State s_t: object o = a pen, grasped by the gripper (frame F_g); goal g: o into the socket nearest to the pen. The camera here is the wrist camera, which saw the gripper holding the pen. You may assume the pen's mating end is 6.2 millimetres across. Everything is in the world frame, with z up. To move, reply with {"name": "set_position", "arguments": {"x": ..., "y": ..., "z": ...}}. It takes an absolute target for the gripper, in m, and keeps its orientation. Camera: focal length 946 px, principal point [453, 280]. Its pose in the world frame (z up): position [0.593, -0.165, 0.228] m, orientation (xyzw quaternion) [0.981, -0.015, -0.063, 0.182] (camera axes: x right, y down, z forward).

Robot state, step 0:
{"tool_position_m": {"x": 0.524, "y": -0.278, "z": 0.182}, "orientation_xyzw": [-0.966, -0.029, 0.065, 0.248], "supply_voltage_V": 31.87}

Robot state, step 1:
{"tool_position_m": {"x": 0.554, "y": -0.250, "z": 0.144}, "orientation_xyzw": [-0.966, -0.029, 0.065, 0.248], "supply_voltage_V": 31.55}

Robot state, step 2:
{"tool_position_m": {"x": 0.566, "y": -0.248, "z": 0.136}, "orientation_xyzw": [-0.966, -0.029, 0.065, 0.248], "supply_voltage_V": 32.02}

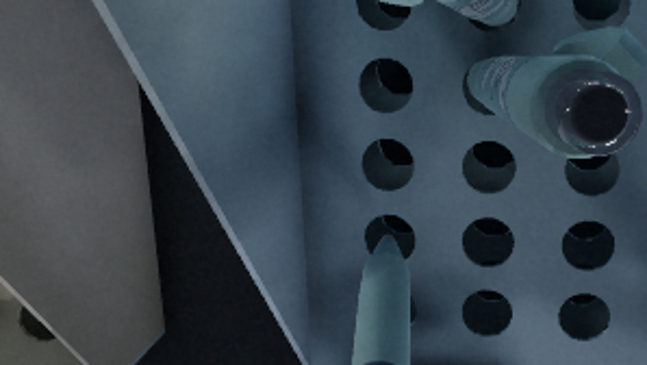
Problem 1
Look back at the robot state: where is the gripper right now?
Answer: {"x": 0.566, "y": -0.248, "z": 0.136}
